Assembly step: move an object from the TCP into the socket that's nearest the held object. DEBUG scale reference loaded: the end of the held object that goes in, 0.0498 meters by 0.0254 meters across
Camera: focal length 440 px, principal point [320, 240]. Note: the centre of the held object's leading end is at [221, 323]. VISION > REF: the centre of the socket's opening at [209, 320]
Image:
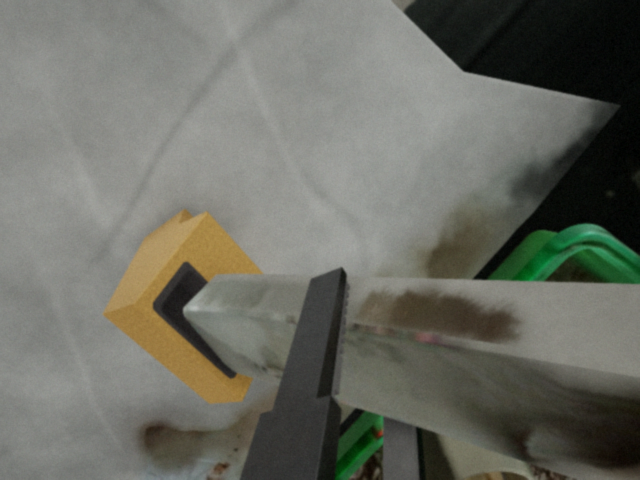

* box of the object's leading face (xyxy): [180, 278, 257, 367]
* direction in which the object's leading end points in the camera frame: [-0.69, 0.04, 0.72]
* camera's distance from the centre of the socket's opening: 24.5 cm
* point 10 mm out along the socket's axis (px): [221, 318]
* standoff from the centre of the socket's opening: 8.2 mm
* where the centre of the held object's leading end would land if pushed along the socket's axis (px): [211, 325]
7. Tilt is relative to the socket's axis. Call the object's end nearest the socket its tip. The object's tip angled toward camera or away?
away
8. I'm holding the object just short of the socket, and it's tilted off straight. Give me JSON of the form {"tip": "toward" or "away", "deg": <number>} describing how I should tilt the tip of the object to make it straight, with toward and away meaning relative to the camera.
{"tip": "toward", "deg": 9}
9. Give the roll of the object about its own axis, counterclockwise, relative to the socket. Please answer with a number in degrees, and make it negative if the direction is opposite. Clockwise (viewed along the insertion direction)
-5
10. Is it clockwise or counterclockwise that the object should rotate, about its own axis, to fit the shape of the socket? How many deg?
5° counterclockwise
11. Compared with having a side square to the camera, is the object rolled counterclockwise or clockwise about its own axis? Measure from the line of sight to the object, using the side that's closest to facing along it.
clockwise
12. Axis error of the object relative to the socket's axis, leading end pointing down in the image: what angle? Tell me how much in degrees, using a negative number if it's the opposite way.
-12
